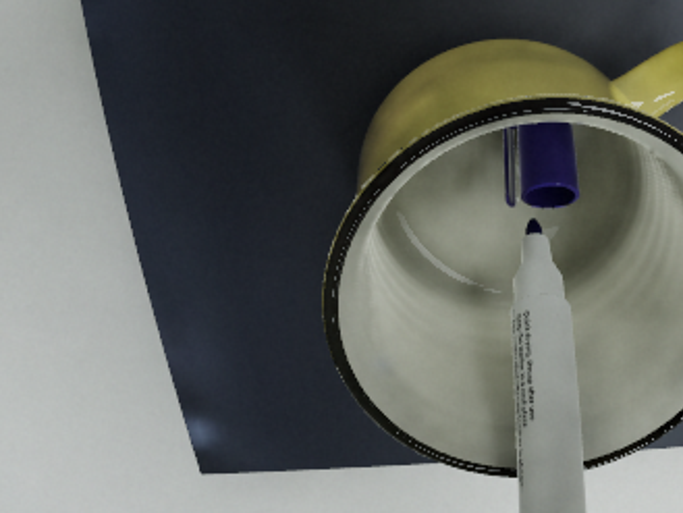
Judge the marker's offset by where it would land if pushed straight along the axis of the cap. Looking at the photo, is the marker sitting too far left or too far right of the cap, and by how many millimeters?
Too far left, 5 mm
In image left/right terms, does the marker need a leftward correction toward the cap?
No
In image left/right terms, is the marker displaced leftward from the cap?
Yes
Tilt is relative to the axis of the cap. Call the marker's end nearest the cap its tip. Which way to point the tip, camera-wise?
Toward the camera.
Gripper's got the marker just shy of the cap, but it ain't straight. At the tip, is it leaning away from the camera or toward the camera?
Away
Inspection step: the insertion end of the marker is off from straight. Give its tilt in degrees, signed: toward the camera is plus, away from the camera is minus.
-14.8°
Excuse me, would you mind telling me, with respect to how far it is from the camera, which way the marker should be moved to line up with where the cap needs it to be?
Nearer the camera
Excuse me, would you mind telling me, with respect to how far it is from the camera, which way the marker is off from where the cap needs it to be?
Too far from the camera
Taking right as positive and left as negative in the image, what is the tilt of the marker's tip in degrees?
-1.6°
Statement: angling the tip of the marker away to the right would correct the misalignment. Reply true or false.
true
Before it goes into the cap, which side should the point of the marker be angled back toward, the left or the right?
It should be angled back toward the right.
